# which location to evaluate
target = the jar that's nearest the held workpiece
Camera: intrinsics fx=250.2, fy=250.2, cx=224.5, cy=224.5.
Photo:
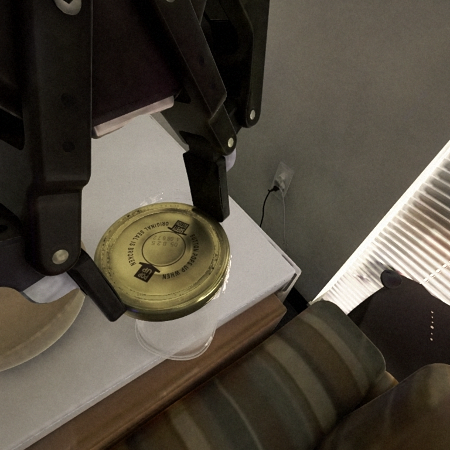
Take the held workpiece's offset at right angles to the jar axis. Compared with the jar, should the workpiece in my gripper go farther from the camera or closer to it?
It should go farther from the camera.
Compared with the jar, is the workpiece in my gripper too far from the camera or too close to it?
It's too close to the camera.
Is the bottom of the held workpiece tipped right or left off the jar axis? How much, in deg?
right, 4.5°
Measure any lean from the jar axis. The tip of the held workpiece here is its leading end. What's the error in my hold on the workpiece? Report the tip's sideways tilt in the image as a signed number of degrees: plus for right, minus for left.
4.5°
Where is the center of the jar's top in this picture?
(178, 217)
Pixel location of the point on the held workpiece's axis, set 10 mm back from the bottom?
(163, 247)
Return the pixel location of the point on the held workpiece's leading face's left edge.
(99, 264)
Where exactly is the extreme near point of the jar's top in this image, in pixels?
(180, 253)
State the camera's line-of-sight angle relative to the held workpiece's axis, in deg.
33.7°
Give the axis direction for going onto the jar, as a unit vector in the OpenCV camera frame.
[-0.13, 0.68, 0.72]
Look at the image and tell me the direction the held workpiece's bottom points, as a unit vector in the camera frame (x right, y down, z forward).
[-0.06, 0.65, 0.76]
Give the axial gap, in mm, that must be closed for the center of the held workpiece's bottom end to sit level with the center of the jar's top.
4.5 mm
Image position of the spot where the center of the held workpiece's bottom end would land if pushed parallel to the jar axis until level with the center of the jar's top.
(166, 263)
